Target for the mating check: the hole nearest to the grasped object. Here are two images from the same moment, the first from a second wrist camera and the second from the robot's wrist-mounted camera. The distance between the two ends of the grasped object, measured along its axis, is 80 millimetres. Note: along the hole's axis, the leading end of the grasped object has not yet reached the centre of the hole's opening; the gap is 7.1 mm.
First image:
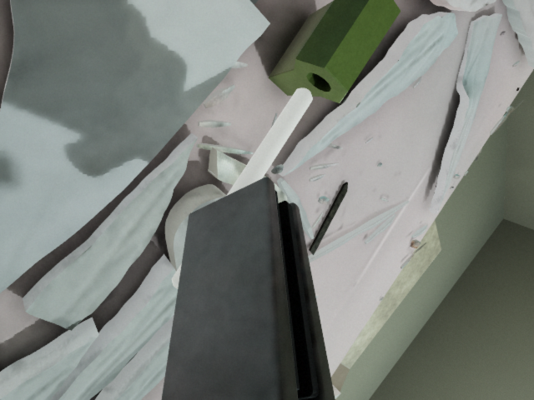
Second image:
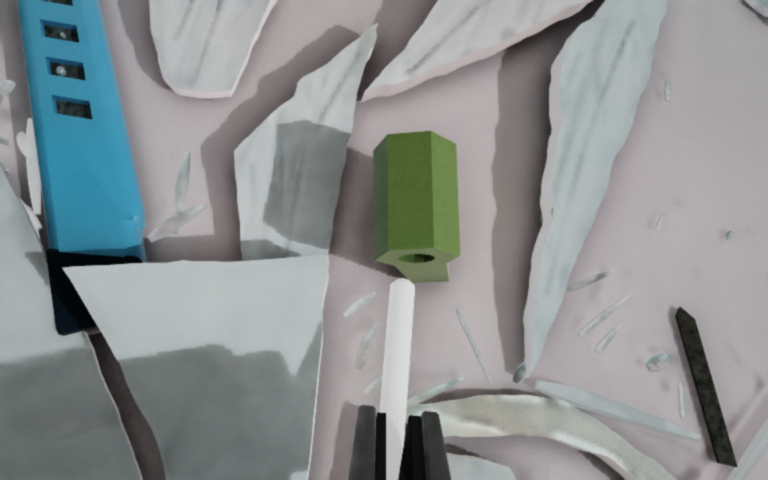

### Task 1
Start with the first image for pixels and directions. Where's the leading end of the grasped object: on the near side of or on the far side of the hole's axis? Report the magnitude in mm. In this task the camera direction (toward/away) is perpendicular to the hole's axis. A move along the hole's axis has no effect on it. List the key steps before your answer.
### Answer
The first image: leading end at (306, 91), hole at (318, 82)
The second image: leading end at (403, 280), hole at (416, 258)
Let g be the gap along the axis, d the offset away from the first image's camera, and s the offset to the right in the first image
s ≈ -1.7 mm
In the first image it looks 4.9 mm out along the axis: 0.93 g + 0.38 d = 4.9
In the second image it looks -3.9 mm across the axis (right is positive): 0.54 d + 0.84 s = -3.9
Solving: g = 7.1 mm, d = -4.6 mm
=> 4.6 mm to the near side

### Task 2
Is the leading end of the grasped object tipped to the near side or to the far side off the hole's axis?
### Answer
Far side

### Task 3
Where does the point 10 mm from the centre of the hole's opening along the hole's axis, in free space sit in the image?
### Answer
(303, 104)

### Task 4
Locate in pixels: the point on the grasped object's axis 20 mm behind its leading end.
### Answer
(277, 136)

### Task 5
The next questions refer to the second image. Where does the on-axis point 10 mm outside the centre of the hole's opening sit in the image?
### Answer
(417, 292)

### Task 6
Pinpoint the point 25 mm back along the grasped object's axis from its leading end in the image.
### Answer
(396, 367)

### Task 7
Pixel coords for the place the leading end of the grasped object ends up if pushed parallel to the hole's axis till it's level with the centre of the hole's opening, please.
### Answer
(402, 256)

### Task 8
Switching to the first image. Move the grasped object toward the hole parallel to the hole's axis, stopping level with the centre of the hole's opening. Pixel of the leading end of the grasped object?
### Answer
(317, 75)
